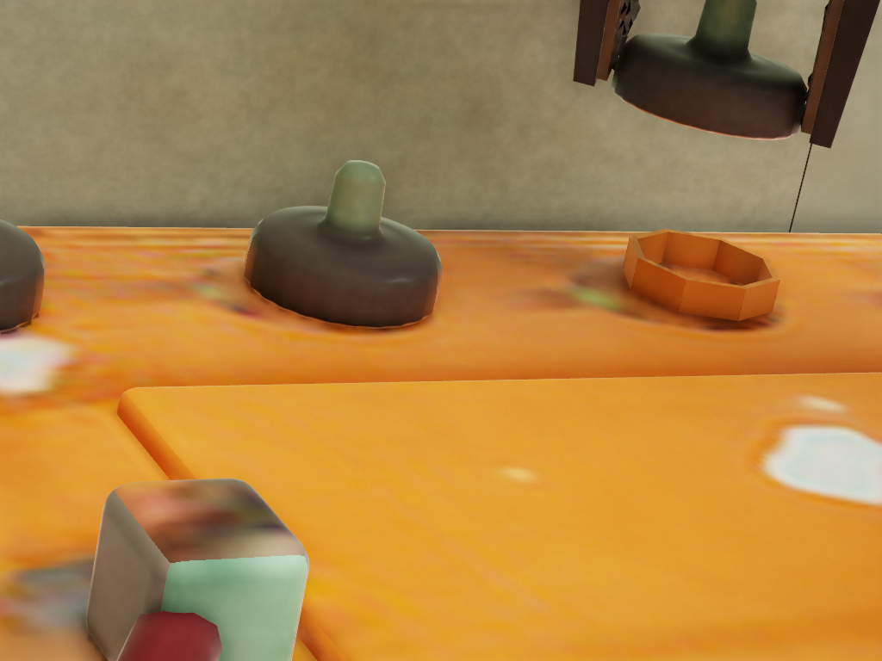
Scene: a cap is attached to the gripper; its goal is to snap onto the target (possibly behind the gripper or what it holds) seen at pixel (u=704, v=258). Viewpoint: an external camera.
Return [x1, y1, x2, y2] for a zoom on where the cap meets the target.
[400, 0, 870, 470]
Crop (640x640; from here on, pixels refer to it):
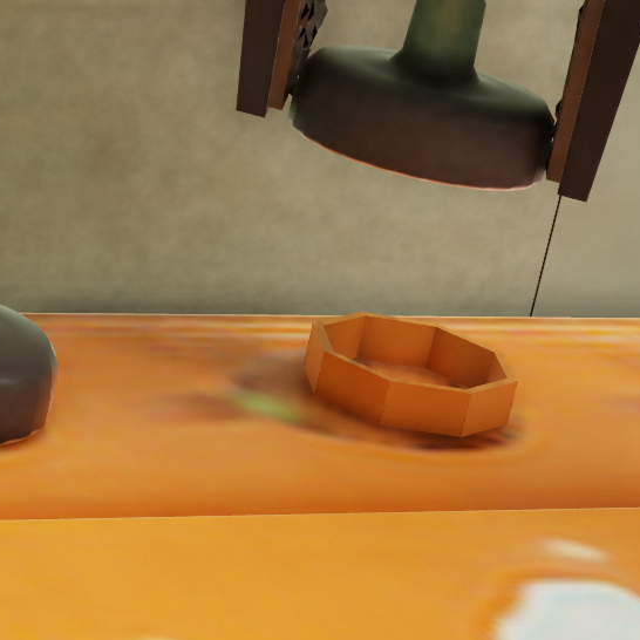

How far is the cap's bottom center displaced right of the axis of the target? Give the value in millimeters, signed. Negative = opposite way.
-6.5

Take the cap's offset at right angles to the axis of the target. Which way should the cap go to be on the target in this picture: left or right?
right

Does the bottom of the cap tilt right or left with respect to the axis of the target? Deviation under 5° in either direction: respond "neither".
neither

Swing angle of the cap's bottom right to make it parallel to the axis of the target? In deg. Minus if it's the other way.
+1

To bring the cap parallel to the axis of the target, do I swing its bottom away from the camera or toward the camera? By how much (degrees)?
Away, 4°

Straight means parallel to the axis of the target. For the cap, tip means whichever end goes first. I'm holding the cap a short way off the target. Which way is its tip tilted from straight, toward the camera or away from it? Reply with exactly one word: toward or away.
toward

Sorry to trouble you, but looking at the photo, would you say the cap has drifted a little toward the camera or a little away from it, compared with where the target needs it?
toward

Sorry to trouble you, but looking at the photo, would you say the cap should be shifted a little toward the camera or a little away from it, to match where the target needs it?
away
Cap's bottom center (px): (413, 151)
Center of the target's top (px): (414, 351)
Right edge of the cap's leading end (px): (542, 183)
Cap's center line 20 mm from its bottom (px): (449, 10)
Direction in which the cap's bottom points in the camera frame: [-0.21, 0.93, 0.30]
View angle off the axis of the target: 72°
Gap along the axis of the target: 32.4 mm
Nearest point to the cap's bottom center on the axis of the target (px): (465, 137)
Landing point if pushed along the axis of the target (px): (362, 371)
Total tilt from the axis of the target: 4°
